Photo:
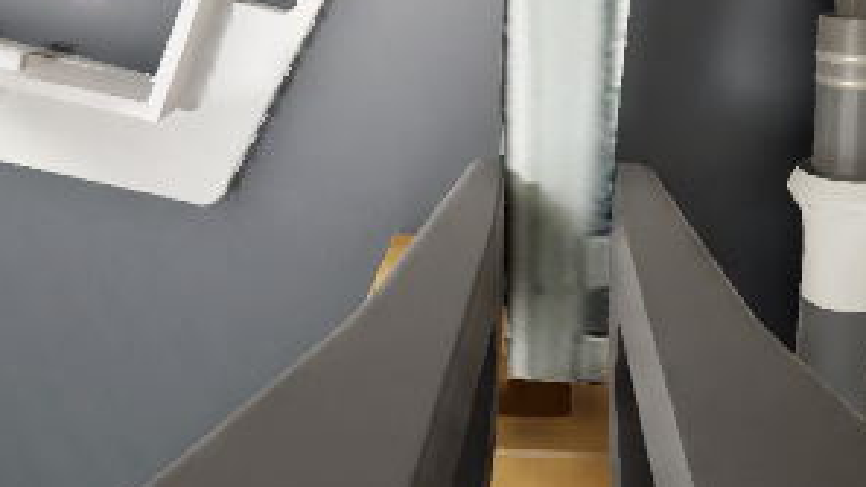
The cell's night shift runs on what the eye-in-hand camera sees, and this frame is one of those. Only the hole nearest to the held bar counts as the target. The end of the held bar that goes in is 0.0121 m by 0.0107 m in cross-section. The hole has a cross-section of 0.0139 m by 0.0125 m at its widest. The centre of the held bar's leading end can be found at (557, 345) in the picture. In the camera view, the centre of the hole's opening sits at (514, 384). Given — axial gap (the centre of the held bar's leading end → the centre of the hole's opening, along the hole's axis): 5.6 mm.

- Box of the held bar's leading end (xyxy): [504, 302, 607, 391]
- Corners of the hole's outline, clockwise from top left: (462, 352), (572, 357), (572, 418), (450, 413)
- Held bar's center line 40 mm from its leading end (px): (571, 11)
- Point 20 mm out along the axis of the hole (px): (520, 203)
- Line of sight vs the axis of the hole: 64°
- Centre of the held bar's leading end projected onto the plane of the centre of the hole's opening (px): (556, 396)
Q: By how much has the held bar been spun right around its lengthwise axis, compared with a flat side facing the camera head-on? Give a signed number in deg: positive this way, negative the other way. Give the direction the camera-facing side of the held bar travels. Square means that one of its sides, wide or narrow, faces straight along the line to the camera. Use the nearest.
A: -1
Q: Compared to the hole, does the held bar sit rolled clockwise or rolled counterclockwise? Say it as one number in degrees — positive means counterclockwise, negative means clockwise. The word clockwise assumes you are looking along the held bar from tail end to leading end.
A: -1
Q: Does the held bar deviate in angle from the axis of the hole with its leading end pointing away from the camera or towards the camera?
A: Away
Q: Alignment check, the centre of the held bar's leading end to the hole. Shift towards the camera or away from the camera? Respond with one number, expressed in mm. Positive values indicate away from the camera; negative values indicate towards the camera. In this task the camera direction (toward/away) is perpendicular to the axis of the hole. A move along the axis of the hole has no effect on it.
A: 2
